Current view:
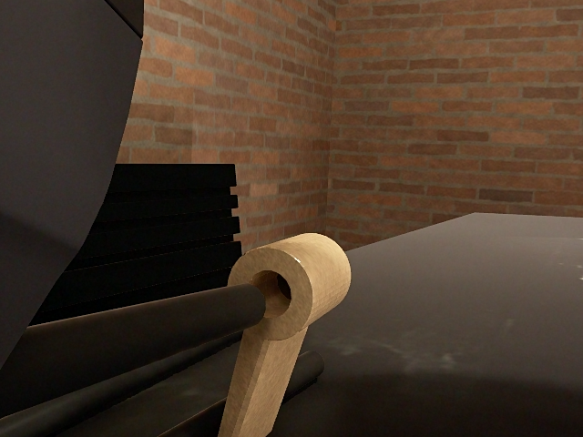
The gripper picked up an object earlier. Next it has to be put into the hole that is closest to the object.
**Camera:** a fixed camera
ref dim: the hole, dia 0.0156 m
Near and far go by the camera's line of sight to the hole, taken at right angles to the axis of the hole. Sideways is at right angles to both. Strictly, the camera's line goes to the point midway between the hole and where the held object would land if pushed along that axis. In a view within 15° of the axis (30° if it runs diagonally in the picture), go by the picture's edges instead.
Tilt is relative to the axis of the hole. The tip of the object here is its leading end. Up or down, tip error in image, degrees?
Down 4.6°
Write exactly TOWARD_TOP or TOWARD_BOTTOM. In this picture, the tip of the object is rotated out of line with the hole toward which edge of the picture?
TOWARD_BOTTOM
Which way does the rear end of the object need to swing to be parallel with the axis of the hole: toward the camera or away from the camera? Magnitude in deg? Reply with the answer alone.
away, 3.2 degrees
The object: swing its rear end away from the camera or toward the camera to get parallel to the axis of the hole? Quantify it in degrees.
away, 3.2 degrees
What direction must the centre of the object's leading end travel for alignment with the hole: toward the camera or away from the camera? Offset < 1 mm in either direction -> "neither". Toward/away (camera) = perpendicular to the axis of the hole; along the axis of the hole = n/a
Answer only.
neither
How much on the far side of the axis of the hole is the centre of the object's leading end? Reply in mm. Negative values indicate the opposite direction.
0.3
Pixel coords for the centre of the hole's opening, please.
(268, 294)
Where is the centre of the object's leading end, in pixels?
(248, 304)
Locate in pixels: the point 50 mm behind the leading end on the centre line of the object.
(154, 330)
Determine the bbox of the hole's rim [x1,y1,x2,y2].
[246, 270, 291, 318]
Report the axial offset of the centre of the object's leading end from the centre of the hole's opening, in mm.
14.6 mm
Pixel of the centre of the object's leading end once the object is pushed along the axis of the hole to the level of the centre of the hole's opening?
(268, 294)
